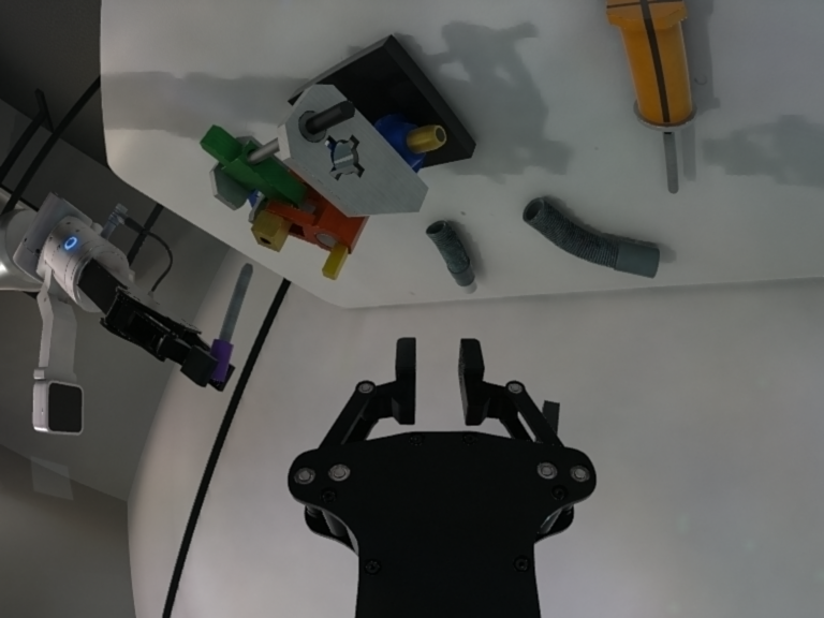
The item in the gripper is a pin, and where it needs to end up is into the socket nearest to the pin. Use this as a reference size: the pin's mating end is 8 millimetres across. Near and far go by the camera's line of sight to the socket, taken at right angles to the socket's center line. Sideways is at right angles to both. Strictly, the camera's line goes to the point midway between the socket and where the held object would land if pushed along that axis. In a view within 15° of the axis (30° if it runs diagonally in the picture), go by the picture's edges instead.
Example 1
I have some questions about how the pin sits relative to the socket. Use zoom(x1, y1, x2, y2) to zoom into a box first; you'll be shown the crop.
zoom(180, 200, 300, 320)
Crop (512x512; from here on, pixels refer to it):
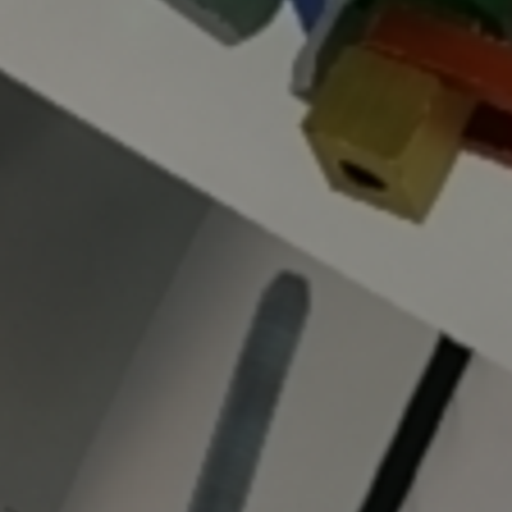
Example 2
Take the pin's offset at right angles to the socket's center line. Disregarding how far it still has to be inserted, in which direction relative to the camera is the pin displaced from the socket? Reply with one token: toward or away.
toward
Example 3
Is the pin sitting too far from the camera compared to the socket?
No
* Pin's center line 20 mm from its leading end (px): (251, 399)
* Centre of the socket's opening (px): (361, 177)
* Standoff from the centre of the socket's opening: 21.6 mm
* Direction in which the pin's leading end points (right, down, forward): [0.22, -0.94, 0.27]
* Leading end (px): (294, 276)
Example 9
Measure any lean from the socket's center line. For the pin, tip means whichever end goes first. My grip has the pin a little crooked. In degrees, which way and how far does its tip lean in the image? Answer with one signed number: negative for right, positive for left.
7°
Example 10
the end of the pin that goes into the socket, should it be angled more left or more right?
right
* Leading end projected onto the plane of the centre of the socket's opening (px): (357, 155)
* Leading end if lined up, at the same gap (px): (301, 294)
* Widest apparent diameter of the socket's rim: 54 px
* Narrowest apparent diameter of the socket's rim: 17 px
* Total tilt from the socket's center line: 7 deg
